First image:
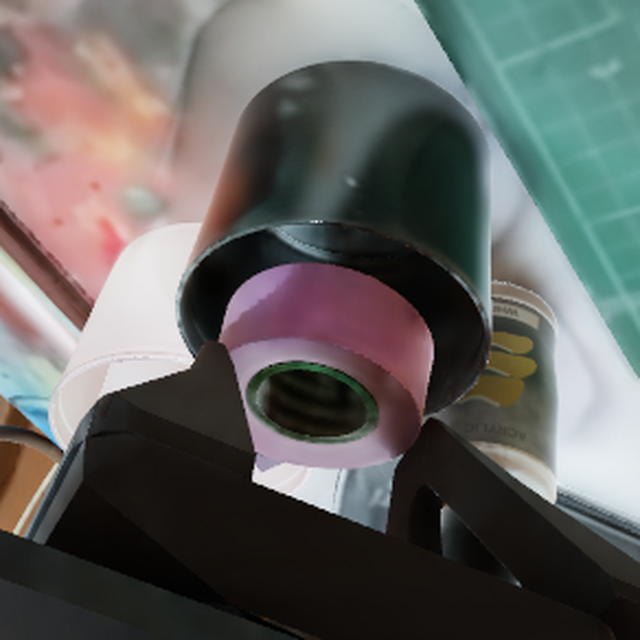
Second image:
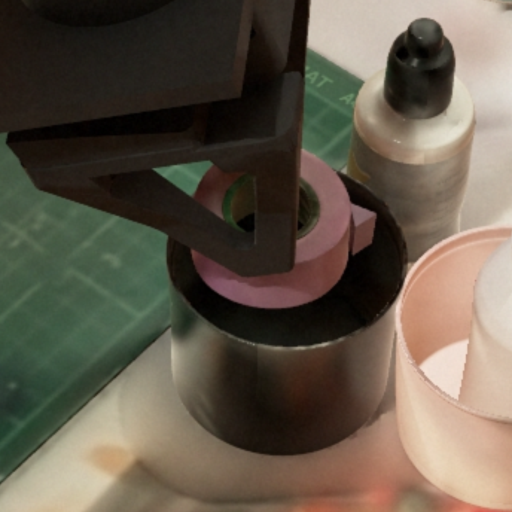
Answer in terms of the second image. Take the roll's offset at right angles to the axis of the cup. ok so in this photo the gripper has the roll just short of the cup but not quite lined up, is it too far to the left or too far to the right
too far to the left
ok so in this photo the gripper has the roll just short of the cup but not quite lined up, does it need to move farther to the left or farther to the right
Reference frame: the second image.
farther to the right
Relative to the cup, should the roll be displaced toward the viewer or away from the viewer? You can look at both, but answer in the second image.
Away from the viewer
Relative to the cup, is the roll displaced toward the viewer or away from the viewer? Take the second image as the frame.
Toward the viewer
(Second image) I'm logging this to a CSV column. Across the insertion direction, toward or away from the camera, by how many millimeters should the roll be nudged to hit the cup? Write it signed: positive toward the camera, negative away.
-1.9
